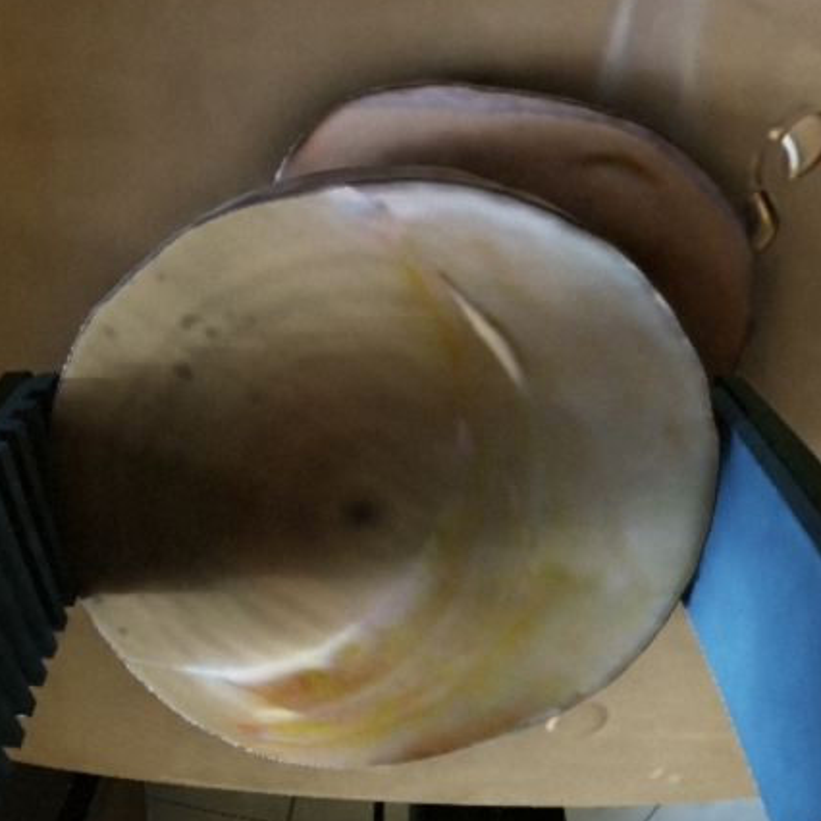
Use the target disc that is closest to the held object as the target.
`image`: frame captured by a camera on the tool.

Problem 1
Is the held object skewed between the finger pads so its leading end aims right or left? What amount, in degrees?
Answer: 3° right
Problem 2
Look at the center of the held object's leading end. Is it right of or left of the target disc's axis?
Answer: left
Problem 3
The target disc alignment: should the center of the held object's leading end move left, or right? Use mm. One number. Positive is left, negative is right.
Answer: -20.6
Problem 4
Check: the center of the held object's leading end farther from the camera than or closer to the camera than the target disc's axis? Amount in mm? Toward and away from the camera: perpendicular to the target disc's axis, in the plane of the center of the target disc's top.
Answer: 13.8 mm farther
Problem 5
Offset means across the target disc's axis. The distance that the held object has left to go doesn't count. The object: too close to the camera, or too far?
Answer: Too far
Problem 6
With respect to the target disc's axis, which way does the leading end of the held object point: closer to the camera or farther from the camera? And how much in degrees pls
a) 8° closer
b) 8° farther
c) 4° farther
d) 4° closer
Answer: c
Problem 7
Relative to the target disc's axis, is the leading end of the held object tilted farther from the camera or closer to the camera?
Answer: farther
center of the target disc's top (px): x=519, y=294
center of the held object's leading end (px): x=383, y=458
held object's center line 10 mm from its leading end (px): x=379, y=494
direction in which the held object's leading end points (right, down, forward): [0.03, -0.42, 0.91]
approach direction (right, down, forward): [0.02, -0.49, 0.87]
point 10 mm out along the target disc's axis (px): x=531, y=315
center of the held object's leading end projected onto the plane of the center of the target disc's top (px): x=386, y=409
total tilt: 4°
